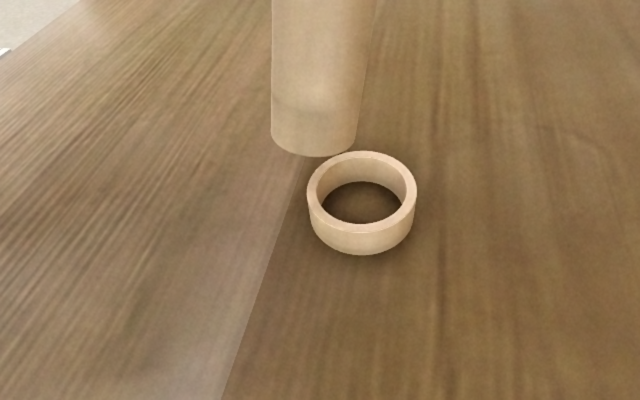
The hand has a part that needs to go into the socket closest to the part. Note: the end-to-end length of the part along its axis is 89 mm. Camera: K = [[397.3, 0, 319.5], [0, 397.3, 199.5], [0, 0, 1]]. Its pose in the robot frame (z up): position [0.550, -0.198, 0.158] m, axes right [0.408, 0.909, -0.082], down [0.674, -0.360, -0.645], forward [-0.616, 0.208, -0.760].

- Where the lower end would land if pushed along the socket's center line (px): [317, 170]

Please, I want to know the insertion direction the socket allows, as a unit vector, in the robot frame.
[0.00, 0.00, -1.00]
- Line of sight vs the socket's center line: 41.9°

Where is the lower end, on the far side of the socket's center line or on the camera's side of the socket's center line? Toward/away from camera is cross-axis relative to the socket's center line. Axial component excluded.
Far side

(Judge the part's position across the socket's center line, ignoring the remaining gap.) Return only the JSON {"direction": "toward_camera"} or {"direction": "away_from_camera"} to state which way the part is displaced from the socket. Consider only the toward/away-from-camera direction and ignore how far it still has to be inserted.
{"direction": "away_from_camera"}

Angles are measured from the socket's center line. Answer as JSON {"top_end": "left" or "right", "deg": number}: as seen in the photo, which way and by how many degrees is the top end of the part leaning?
{"top_end": "right", "deg": 8.9}

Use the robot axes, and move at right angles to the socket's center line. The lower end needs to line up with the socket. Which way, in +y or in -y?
+y

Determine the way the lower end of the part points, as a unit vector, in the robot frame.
[0.07, -0.20, -0.98]

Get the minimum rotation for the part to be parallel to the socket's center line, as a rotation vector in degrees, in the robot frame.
[12, 4, 0]
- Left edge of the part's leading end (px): [271, 131]
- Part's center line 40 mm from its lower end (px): [321, 14]
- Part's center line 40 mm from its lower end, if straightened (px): [299, 23]

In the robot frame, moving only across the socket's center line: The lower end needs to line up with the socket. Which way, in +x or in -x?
+x
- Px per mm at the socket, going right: 2.7

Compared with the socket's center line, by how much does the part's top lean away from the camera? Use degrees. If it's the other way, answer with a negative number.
8.4

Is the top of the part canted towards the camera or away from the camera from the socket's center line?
Away
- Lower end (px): [313, 134]
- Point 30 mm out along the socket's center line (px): [360, 123]
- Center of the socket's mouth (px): [360, 188]
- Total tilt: 12.2°
